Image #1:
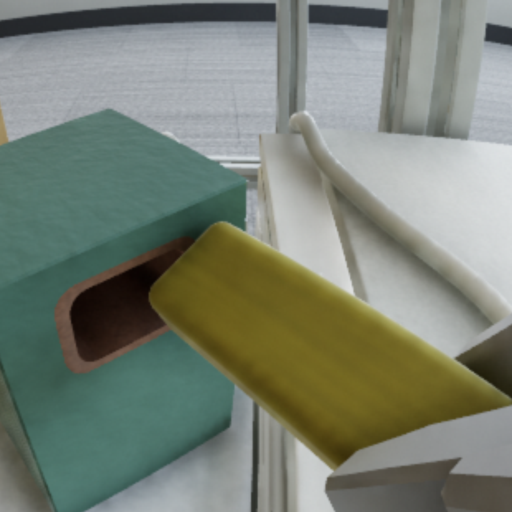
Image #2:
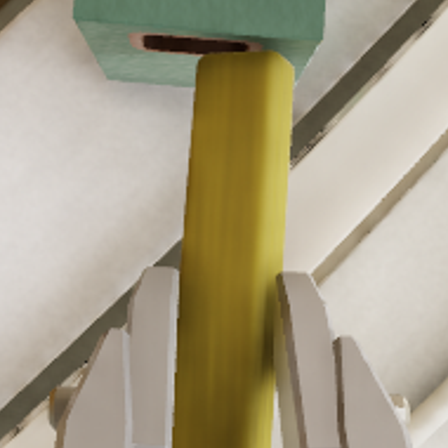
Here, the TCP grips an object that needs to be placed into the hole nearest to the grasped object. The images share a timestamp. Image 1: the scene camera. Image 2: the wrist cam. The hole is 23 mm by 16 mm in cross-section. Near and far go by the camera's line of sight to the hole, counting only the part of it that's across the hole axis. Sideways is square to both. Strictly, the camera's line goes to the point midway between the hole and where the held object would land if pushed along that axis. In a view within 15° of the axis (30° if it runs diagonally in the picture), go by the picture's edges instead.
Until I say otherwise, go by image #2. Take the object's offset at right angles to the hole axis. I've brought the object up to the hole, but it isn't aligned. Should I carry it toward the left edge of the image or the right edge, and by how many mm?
The left edge, 10.8 mm
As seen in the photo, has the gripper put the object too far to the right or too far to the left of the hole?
It has put it too far to the right.
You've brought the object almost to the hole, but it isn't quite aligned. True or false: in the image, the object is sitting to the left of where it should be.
False
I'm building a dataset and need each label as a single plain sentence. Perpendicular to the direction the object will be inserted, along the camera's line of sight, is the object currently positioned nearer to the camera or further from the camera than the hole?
It is positioned nearer to the camera.
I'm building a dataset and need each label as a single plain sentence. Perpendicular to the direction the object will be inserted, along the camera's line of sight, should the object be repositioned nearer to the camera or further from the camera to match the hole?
It should be repositioned further from the camera.
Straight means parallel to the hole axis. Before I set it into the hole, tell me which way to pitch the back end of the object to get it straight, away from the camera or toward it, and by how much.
Away from the camera by 5°
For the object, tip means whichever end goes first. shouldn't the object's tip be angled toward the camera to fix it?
yes
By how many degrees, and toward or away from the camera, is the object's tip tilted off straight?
5 degrees, away from the camera.
